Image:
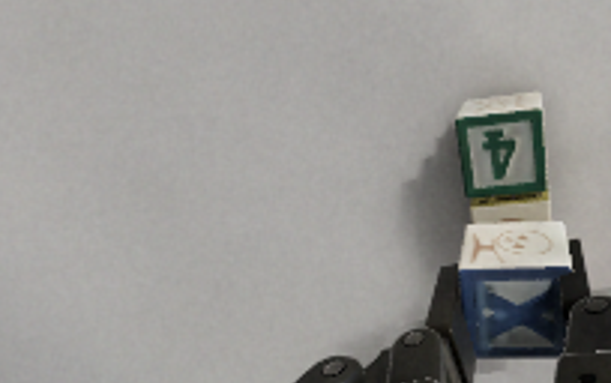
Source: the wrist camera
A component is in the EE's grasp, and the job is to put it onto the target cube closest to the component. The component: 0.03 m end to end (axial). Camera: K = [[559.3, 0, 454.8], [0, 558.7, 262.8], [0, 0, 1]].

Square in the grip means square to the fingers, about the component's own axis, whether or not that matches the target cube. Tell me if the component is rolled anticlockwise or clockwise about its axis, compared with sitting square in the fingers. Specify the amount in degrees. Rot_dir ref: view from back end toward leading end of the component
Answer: Clockwise, 11.3 degrees

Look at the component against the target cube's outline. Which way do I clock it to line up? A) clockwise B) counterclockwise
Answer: B

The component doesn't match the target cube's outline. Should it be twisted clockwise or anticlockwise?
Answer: anticlockwise

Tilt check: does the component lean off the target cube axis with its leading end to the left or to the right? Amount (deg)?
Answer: Left, 0.6 degrees

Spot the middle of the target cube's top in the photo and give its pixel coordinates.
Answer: [511, 222]

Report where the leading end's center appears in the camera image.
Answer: [516, 263]

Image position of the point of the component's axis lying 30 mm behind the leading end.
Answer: [515, 314]

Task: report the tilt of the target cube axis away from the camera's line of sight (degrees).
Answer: 22.7 degrees

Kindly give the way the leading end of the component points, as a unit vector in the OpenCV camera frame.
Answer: [0.10, -0.46, 0.88]

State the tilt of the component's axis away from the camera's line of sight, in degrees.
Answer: 27.4 degrees

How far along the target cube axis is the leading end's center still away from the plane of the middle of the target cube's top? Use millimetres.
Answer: Hard to tell at this size: probably 16 to 38 mm. A closer look would settle it.

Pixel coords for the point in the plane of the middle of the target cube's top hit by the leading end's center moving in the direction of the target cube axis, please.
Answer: [517, 223]
